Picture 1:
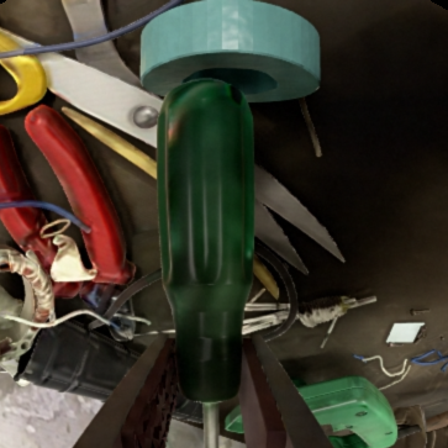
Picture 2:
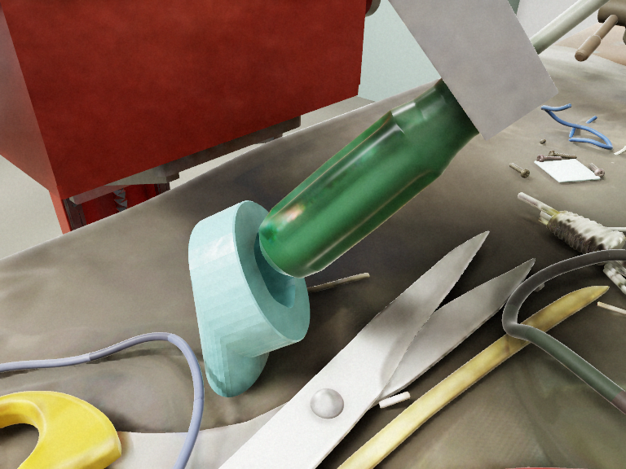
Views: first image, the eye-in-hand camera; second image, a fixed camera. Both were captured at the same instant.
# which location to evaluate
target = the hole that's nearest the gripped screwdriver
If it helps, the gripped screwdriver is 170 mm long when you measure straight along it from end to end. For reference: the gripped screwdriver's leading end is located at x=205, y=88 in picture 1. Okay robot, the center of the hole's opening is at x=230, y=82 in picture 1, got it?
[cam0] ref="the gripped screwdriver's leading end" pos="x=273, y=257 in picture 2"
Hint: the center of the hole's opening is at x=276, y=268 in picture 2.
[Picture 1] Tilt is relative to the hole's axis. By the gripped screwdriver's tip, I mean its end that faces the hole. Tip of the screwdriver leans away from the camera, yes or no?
Yes
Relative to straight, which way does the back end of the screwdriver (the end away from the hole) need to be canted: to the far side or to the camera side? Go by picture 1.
Far side
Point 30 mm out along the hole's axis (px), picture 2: x=347, y=240
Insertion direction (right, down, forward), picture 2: [-0.89, 0.37, 0.28]
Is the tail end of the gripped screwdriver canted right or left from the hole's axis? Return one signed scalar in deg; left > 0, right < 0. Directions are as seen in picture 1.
-1
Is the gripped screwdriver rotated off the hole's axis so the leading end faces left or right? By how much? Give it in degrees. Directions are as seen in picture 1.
1° left
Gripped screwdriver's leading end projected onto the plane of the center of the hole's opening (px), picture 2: x=260, y=263
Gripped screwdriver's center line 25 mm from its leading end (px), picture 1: x=205, y=155
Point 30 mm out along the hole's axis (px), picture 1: x=229, y=161
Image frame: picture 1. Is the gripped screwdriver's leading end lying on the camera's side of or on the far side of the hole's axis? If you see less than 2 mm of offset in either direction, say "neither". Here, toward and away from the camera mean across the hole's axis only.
Camera's side
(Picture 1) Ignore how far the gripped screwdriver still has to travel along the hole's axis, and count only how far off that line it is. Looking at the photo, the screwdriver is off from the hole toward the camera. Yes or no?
Yes
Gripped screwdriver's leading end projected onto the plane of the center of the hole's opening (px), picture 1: x=205, y=73
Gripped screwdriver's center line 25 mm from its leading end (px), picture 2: x=324, y=216
